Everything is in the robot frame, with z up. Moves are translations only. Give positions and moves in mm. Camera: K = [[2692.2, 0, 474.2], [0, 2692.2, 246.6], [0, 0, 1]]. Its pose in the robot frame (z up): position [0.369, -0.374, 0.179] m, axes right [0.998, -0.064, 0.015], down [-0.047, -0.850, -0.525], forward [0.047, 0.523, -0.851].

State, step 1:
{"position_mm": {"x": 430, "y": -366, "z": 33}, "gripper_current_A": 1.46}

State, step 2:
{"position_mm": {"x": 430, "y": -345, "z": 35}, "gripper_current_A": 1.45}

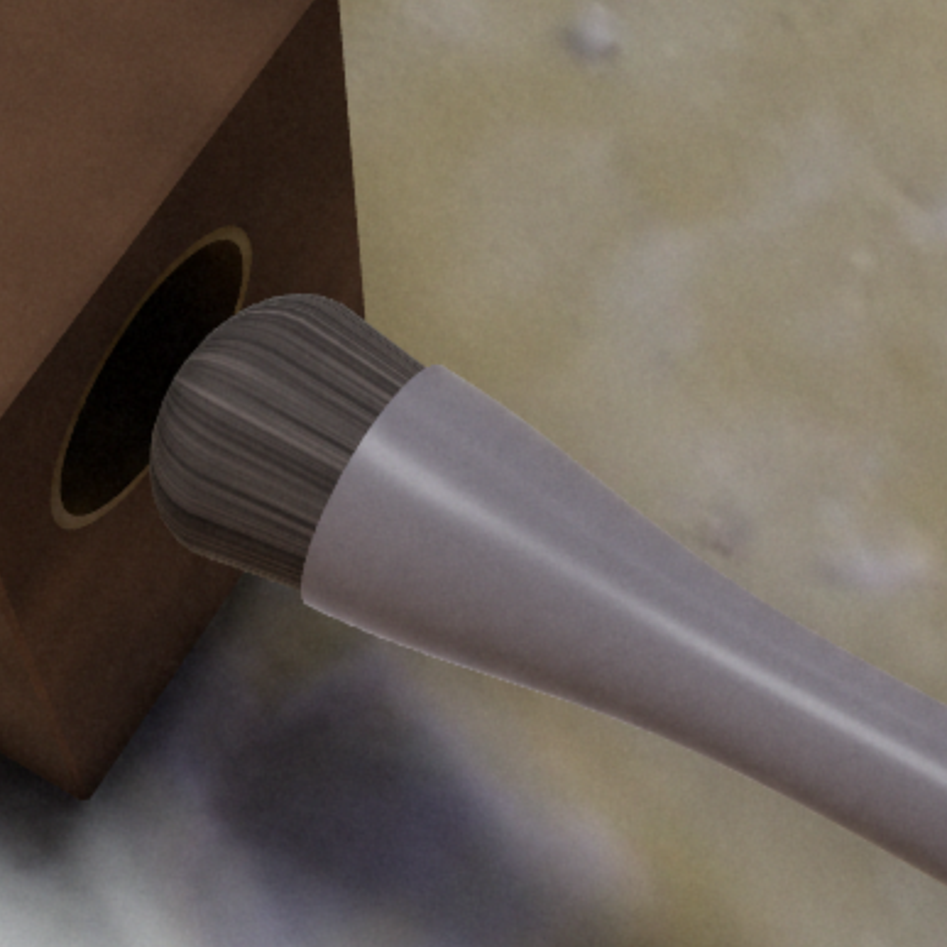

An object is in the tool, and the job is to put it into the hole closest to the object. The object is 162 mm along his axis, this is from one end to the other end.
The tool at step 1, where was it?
{"x": 430, "y": -366, "z": 33}
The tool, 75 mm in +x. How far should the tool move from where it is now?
{"x": 75, "y": 0, "z": 0}
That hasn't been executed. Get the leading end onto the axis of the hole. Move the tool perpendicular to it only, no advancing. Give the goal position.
{"x": 430, "y": -345, "z": 33}
